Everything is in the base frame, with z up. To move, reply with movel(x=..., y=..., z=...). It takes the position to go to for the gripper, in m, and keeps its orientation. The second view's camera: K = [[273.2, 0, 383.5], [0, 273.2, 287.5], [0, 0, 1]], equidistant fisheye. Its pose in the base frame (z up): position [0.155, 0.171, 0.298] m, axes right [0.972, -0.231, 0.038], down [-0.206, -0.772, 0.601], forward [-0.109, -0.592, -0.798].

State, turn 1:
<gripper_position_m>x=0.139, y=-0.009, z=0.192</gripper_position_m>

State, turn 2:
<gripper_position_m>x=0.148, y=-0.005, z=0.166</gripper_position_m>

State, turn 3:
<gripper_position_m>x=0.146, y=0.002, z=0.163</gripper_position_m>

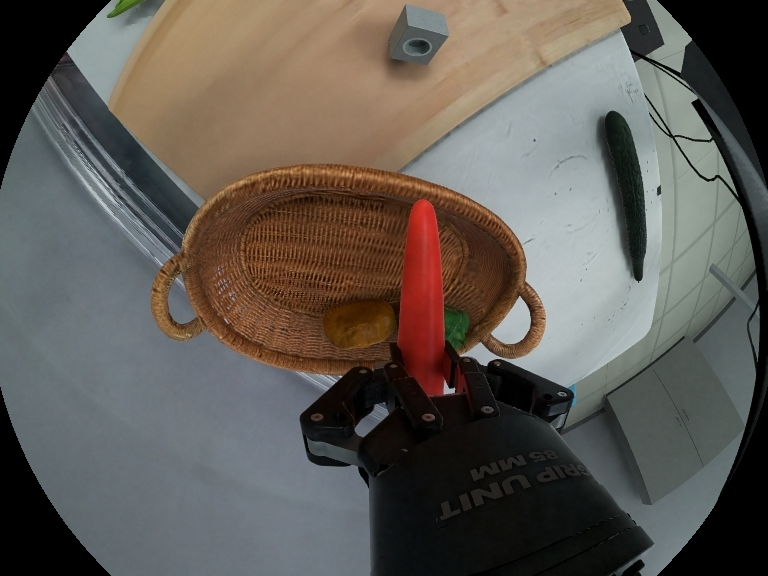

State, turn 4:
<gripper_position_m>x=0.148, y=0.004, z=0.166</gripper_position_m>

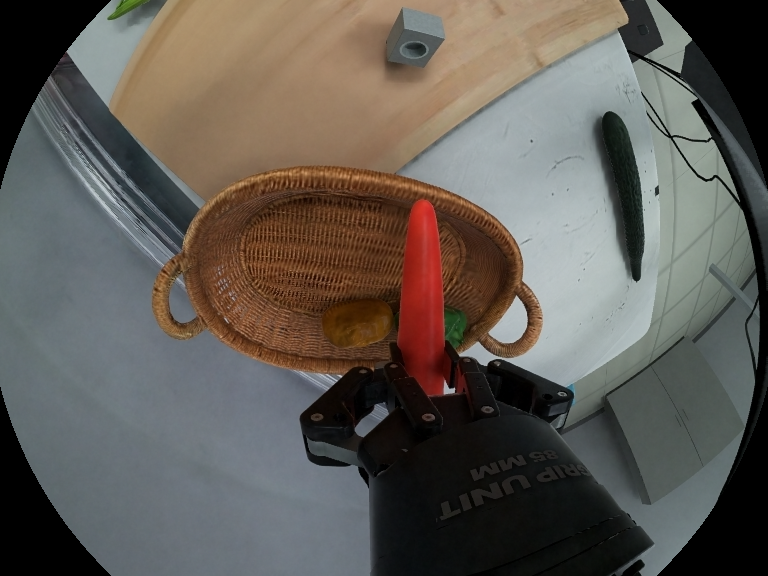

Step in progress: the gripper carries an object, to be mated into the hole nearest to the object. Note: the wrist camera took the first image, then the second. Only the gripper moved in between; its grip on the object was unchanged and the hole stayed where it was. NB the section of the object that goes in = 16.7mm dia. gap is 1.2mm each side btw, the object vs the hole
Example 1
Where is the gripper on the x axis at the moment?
0.148
